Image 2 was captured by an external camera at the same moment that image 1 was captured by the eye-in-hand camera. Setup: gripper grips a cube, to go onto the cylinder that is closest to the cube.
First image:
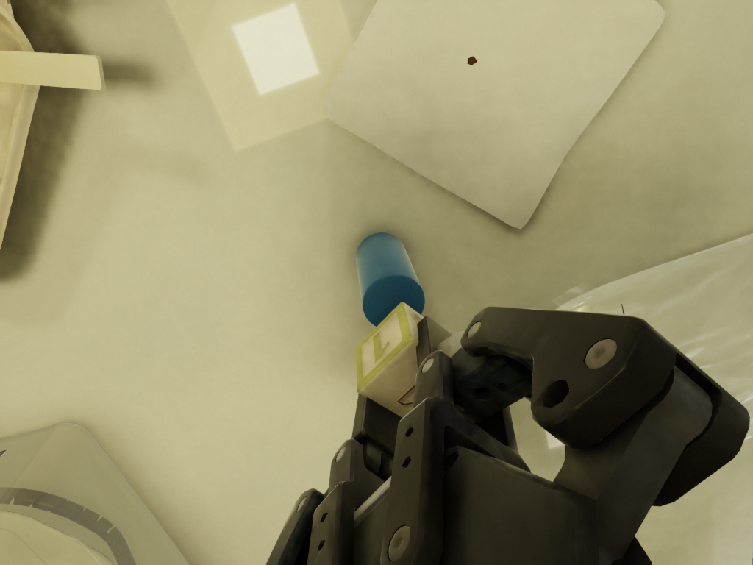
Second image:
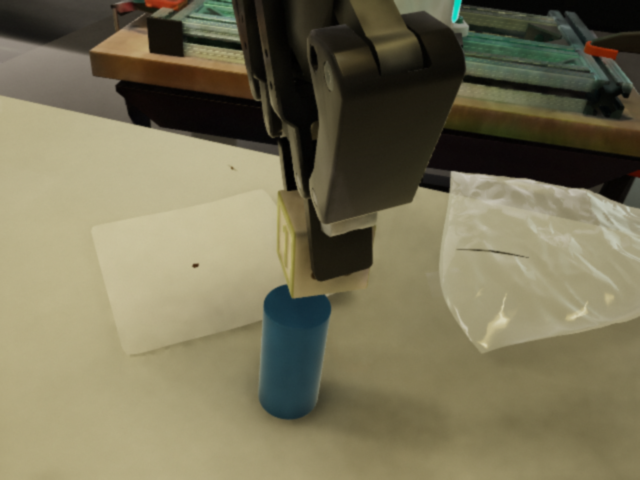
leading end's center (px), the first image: x=404, y=344
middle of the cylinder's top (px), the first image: x=394, y=303
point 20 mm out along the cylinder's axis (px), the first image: x=400, y=326
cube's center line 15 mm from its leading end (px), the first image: x=409, y=364
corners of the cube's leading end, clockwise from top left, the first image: x=400, y=299, x=454, y=339, x=408, y=384, x=354, y=348
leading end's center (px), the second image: x=320, y=270
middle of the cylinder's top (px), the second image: x=297, y=304
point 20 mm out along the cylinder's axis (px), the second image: x=301, y=268
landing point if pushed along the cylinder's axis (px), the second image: x=315, y=310
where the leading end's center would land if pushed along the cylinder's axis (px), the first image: x=397, y=318

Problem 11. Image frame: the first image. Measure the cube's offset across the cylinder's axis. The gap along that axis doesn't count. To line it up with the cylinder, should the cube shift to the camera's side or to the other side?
the camera's side

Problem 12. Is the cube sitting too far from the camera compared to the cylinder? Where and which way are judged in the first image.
Yes

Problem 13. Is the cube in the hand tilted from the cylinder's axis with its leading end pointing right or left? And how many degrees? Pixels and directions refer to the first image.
1° right

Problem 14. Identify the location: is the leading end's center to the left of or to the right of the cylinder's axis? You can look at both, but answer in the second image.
right
